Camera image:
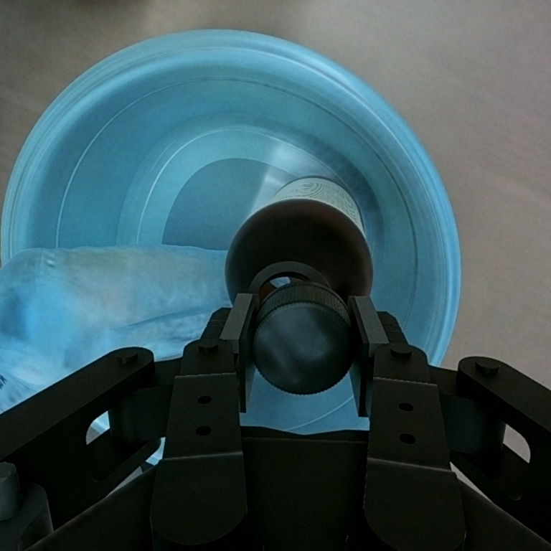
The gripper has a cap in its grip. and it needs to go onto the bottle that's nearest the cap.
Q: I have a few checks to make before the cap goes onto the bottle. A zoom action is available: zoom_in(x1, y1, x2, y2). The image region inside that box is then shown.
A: zoom_in(220, 210, 420, 410)
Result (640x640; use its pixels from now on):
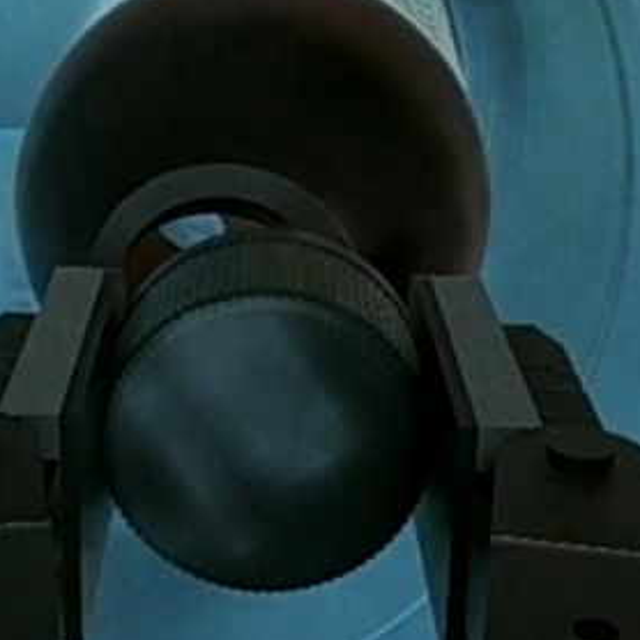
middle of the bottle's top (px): (222, 300)
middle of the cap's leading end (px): (265, 374)
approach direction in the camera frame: [0.13, -0.29, 0.95]
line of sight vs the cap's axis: 23 degrees
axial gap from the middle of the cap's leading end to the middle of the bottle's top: 22.6 mm
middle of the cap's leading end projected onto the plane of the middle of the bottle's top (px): (281, 296)
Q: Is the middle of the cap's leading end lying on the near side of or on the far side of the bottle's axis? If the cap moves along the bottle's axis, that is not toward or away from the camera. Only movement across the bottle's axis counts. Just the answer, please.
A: near side
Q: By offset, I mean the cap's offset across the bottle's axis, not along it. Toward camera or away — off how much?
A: 2.3 mm toward the camera.
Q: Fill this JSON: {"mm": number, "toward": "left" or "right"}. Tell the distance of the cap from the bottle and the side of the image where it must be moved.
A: {"mm": 6.4, "toward": "left"}
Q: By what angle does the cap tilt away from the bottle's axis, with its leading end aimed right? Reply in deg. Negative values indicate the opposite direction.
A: -4
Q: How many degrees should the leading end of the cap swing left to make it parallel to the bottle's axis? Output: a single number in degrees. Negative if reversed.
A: -4
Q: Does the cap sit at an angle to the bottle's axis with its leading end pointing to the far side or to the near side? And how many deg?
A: far side, 1 degree
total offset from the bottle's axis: 6.8 mm
